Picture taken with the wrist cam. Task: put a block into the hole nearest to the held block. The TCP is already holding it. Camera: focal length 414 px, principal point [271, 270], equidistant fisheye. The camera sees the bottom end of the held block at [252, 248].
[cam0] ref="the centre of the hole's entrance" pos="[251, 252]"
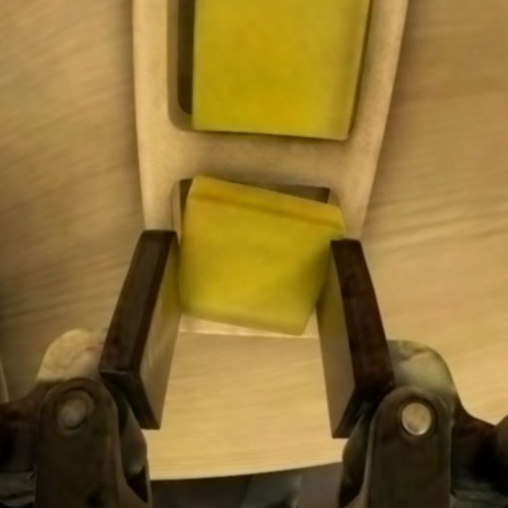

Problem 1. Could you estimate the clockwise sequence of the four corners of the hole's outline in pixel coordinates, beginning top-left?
[169, 178], [341, 188], [316, 311], [177, 305]
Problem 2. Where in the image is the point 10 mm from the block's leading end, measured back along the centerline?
[251, 273]
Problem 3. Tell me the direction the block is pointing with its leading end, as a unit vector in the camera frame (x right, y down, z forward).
[-0.01, -0.60, 0.80]
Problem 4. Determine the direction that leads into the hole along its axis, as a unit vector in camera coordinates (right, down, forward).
[-0.02, -0.62, 0.79]
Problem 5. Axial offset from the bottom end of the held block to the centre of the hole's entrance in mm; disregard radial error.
5.0 mm
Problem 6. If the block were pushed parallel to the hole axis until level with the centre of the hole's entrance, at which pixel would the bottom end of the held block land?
[253, 236]
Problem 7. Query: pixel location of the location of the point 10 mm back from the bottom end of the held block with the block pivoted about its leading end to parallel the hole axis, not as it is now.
[251, 274]
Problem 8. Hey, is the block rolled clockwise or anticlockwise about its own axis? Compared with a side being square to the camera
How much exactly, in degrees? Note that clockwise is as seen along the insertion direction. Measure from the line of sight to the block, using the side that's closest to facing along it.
10.3° clockwise
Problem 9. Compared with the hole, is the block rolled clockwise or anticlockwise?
clockwise
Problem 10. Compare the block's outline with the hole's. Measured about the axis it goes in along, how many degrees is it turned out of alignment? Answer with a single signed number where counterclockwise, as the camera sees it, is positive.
-9.5 degrees
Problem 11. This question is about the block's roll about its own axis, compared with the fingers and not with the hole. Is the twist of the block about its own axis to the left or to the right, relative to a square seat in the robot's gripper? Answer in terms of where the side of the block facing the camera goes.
right
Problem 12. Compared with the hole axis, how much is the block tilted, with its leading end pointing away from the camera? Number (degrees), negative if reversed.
1.3
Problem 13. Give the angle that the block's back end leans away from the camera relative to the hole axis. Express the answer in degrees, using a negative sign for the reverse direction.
-1.3
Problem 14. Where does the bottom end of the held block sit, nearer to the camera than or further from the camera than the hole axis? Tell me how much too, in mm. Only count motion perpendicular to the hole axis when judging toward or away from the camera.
4.8 mm nearer
